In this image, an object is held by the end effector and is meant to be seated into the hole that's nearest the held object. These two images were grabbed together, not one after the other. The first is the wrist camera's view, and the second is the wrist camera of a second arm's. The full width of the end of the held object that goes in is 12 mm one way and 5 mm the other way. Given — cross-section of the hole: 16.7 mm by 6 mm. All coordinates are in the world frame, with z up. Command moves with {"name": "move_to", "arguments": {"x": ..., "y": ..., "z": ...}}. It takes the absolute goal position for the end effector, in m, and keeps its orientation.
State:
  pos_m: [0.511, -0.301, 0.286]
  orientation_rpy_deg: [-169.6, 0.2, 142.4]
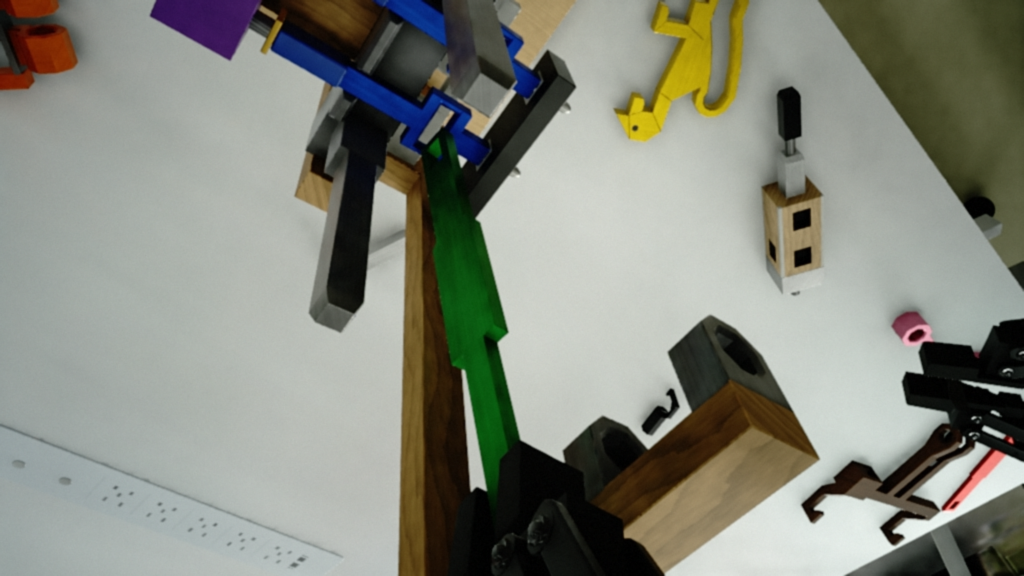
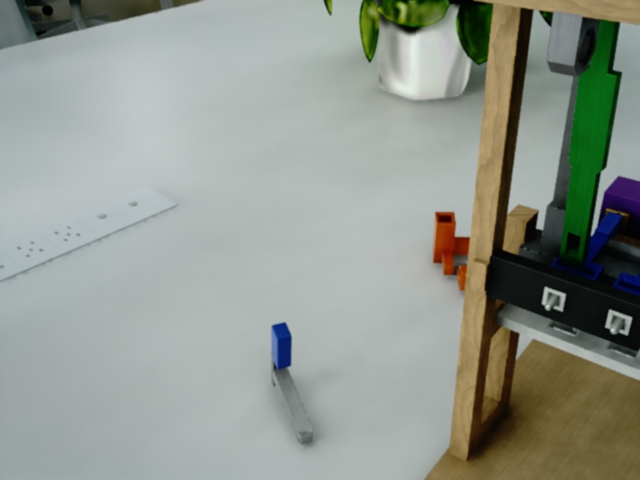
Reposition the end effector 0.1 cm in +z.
{"name": "move_to", "arguments": {"x": 0.511, "y": -0.301, "z": 0.287}}

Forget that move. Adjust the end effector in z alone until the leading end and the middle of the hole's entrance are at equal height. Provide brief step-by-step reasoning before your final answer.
Now at [0.511, -0.301, 0.286]
Move by [0.000, 0.000, -0.001]
x: 0.511 + 0.000 = 0.511
y: -0.301 + 0.000 = -0.301
z: 0.286 - 0.001 = 0.285
=> {"name": "move_to", "arguments": {"x": 0.511, "y": -0.301, "z": 0.285}}
